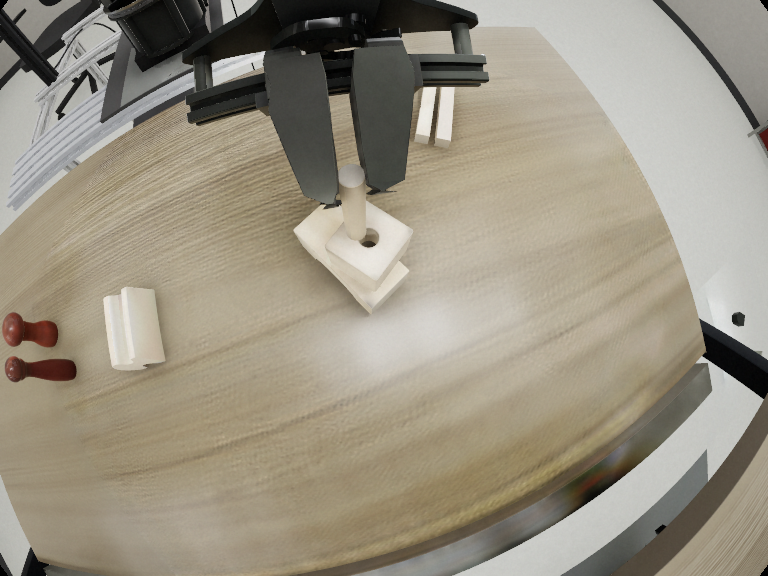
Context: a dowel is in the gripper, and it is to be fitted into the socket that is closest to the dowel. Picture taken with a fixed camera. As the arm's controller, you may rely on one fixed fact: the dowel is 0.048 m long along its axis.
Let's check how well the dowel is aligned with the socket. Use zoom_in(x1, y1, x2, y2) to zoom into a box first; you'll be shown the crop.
zoom_in(300, 180, 400, 280)
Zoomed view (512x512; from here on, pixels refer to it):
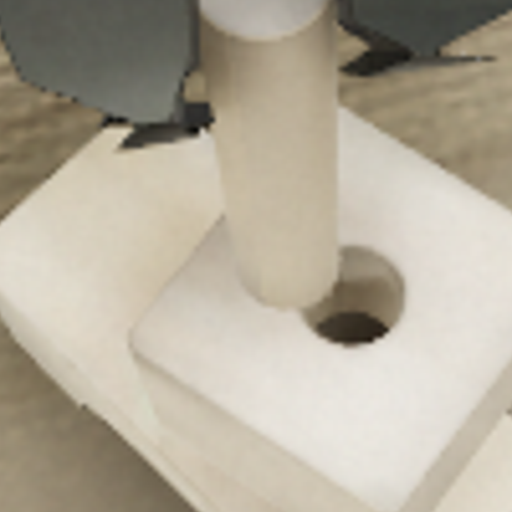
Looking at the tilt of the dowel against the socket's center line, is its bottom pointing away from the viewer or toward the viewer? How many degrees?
2.2° toward
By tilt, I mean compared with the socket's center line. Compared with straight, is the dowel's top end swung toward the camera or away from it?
The top end is swung away from the camera.
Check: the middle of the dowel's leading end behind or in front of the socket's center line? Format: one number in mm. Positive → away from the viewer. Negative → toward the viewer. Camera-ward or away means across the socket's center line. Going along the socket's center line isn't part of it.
3
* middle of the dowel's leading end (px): (287, 264)
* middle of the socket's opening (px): (351, 294)
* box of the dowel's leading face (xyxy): [235, 216, 339, 312]
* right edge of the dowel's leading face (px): (339, 261)
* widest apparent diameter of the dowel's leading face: 104 px
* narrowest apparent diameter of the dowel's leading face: 95 px
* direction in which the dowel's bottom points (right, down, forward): [-0.04, 0.22, 0.97]
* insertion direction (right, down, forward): [-0.04, 0.19, 0.98]
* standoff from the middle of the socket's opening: 0 mm
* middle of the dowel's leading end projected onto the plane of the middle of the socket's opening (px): (287, 265)
